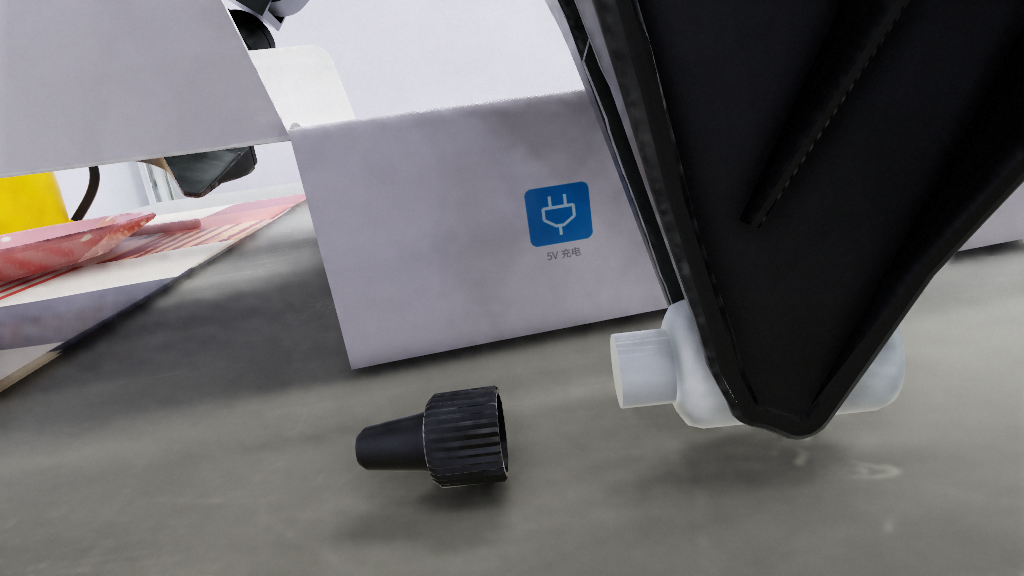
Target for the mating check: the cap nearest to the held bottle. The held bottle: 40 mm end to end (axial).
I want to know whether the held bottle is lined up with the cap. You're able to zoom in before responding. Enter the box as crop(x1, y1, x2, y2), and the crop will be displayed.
crop(370, 190, 750, 570)
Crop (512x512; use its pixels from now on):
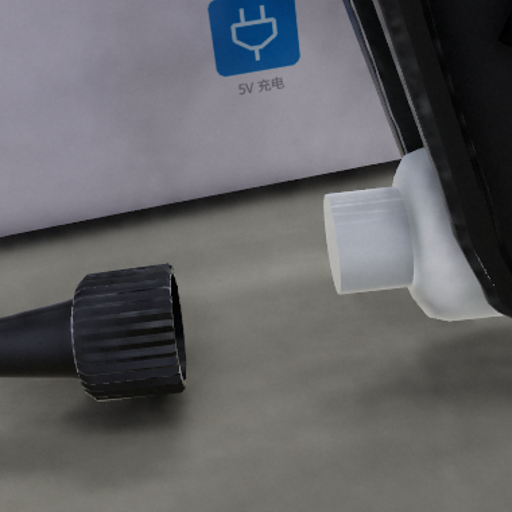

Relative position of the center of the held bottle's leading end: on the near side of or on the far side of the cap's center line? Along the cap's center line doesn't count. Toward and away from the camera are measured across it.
Near side

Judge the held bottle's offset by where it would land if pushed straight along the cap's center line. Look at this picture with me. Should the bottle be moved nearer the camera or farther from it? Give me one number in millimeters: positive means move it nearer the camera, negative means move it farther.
-3.2 mm

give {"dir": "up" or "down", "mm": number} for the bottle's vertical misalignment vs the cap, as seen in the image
{"dir": "up", "mm": 7.3}

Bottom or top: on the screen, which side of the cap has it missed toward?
top
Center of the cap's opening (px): (178, 325)
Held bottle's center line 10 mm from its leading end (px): (416, 234)
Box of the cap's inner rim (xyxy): [170, 273, 185, 380]
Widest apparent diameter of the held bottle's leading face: 100 px
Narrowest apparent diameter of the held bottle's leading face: 10 px
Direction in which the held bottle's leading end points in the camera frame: [-0.99, 0.12, 0.05]
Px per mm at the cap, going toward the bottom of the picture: 8.4
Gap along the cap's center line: 19.5 mm
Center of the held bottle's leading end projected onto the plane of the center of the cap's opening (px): (169, 264)
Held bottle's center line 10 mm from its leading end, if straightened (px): (416, 233)
